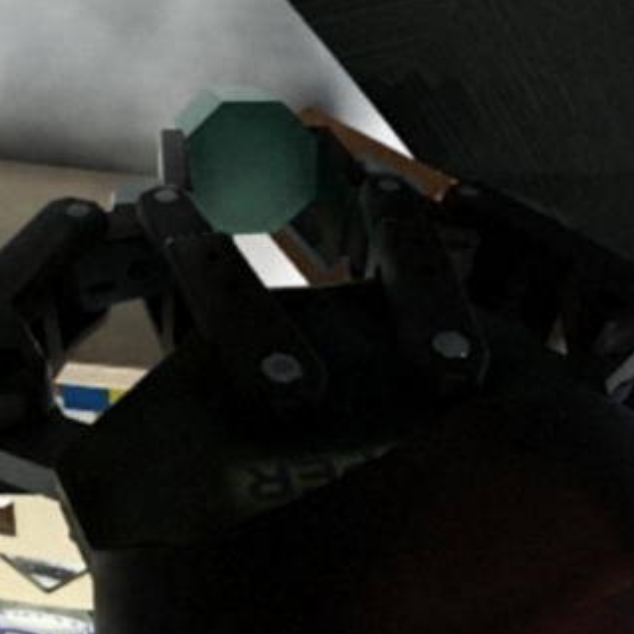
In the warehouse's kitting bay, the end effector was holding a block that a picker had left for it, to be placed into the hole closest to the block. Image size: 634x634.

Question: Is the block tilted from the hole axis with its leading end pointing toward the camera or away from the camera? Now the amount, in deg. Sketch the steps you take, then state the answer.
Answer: Leading end at (281, 194)
30 mm back along its center line: (215, 126)
If it were straight, that would be at (224, 123)
The difference has a component of 3.9 px away from the camera
At about 1.15 px/mm, that's 3.9 / 1.15 = 3.4 mm
Its rear end leans asin(3.4 / 30) = 7° that way, so its leading end points toward the camera
Answer: toward, 7°
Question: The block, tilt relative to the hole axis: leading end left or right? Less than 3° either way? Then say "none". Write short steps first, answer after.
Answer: Leading end at (281, 194)
30 mm back along its center line: (215, 126)
If it were straight, that would be at (224, 123)
The difference has a component of 10.5 px left
At about 3.41 px/mm, that's 10.5 / 3.41 = 3.1 mm
Its rear end leans asin(3.1 / 30) = 6° that way, so its leading end points right
Answer: right
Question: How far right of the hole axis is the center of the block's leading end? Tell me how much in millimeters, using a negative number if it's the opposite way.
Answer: -14.6
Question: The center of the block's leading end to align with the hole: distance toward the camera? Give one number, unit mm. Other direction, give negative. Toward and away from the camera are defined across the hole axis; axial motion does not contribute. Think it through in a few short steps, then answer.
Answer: Leading end at (281, 194), hole at (347, 208)
Gap along the axis ≈ 29.8 mm
Pushed straight in, it lands at (329, 255)
Its miss has a component of 26.3 px toward the camera
Scale that way ≈ 1.63 px/mm
Offset = 26.3 / 1.63 = 16.1 mm
Answer: -16.1
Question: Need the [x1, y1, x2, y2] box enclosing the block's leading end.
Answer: [248, 158, 322, 237]
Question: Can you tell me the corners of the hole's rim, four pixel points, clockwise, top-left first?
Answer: (286, 222), (361, 156), (418, 190), (330, 269)
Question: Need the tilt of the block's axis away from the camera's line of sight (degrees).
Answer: 68°
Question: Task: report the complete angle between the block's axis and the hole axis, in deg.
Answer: 9°
